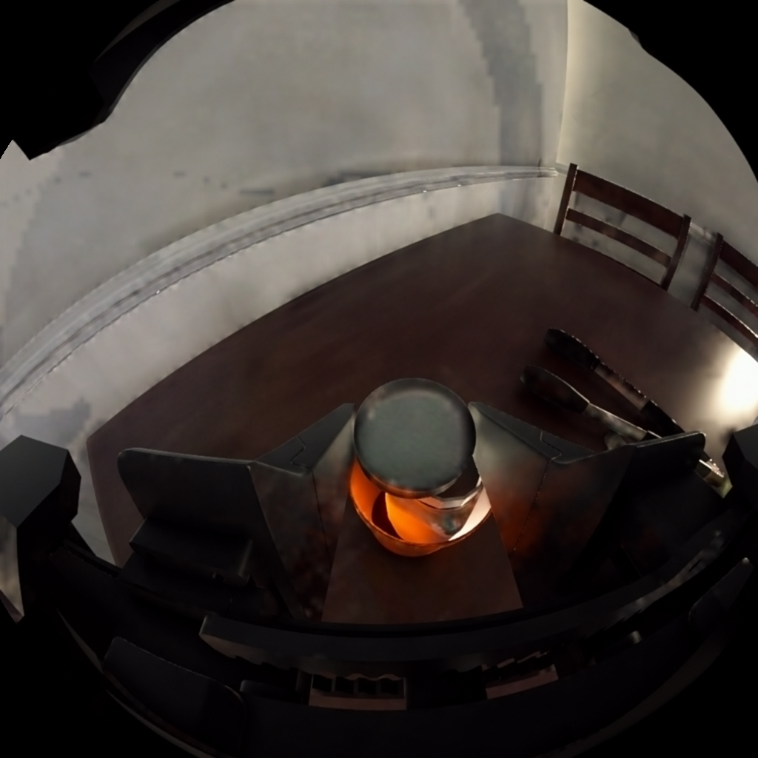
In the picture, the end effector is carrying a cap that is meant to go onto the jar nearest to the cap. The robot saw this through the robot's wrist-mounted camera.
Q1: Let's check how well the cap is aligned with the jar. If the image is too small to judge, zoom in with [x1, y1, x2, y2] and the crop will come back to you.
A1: [270, 280, 570, 580]
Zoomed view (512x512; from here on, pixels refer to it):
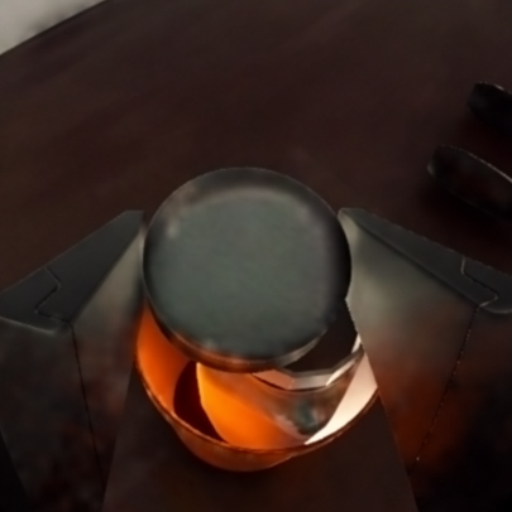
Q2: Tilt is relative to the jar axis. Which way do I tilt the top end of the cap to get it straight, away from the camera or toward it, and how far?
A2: Away from the camera, 8 degrees
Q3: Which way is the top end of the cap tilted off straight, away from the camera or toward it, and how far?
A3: Toward the camera, 8 degrees
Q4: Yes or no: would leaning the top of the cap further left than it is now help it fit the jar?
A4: yes
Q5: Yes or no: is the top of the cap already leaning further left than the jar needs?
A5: no
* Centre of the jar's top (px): (302,309)
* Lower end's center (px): (243,278)
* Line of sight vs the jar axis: 28 degrees
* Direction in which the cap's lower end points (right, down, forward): [0.00, 0.56, 0.83]
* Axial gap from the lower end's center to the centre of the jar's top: 16 mm
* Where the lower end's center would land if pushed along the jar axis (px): (238,311)
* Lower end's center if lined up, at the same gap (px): (315,277)
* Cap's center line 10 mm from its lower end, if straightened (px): (246,253)
